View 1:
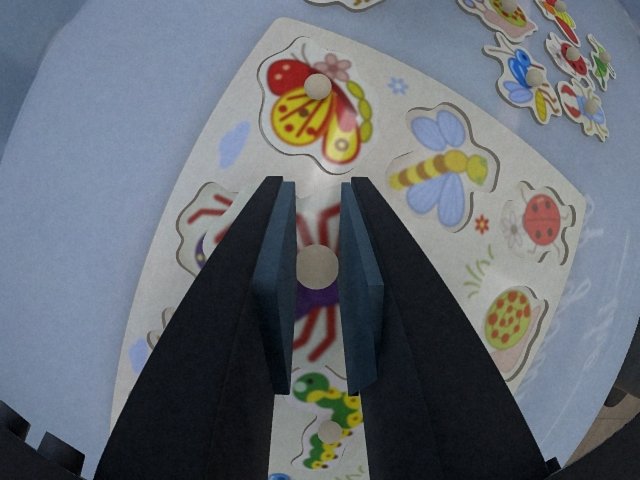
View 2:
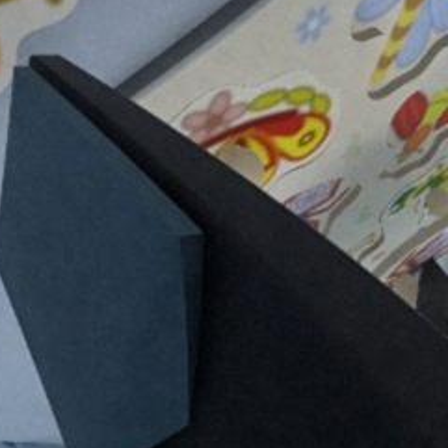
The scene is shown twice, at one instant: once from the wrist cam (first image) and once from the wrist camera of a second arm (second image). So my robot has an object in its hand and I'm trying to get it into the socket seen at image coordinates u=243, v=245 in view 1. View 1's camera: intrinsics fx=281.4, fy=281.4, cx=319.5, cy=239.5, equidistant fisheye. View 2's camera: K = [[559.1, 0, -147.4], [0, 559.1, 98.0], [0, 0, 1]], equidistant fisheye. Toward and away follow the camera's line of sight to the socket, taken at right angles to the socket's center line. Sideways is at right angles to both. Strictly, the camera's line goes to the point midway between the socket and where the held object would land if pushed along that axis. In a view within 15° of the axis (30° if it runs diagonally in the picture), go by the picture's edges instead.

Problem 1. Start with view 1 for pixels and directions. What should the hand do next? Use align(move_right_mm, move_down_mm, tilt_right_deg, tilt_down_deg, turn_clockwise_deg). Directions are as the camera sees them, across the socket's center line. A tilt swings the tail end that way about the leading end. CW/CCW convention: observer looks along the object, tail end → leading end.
align(-29.0, -8.1, 1, 0, 0)
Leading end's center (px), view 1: (309, 276)
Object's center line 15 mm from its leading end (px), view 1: (308, 285)
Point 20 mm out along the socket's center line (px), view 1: (230, 247)
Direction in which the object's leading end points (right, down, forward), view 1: [-0.02, -0.03, 1.00]
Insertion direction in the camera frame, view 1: [-0.03, -0.02, 1.00]
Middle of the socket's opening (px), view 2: (284, 238)
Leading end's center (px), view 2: (394, 272)
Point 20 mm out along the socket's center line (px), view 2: (306, 285)
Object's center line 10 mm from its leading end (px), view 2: (407, 298)
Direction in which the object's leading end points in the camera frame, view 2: [-0.02, -0.69, 0.73]
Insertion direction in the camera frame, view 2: [-0.02, -0.68, 0.74]
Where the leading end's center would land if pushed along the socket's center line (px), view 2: (349, 188)
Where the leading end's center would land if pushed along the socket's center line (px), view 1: (309, 263)
